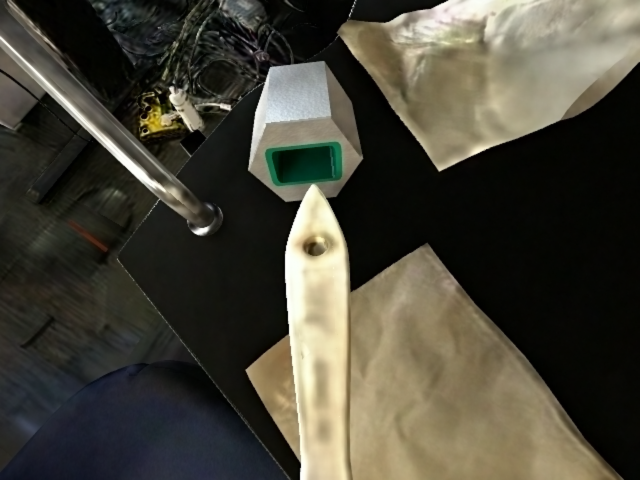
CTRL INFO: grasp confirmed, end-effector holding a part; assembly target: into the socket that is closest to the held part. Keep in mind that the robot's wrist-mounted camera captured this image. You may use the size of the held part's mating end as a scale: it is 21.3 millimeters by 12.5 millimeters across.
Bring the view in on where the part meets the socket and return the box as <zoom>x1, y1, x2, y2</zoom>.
<zoom>100, 70, 440, 410</zoom>
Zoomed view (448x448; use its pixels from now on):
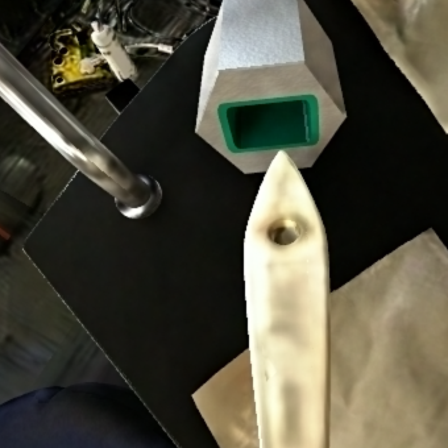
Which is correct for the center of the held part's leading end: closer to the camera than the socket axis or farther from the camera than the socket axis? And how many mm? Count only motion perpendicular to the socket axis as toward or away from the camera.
2.2 mm farther
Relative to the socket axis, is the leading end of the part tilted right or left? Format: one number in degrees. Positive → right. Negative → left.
0
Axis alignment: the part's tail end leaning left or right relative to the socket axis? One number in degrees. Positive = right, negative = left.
0
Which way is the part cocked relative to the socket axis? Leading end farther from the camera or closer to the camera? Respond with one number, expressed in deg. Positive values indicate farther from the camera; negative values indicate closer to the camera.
-1
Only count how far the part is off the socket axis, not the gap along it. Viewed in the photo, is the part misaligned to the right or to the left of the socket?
Right
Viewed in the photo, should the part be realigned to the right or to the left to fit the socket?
Left
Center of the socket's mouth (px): (270, 125)
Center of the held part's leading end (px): (283, 163)
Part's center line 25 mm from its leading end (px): (286, 230)
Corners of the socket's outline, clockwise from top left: (224, 107), (309, 98), (312, 141), (235, 149)
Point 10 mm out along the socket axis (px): (271, 147)
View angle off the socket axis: 40 deg
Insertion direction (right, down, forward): [-0.05, -0.81, 0.59]
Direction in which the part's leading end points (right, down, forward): [-0.05, -0.82, 0.57]
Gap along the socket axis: 14.7 mm
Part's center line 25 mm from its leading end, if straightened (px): (287, 229)
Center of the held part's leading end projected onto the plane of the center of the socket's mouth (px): (281, 130)
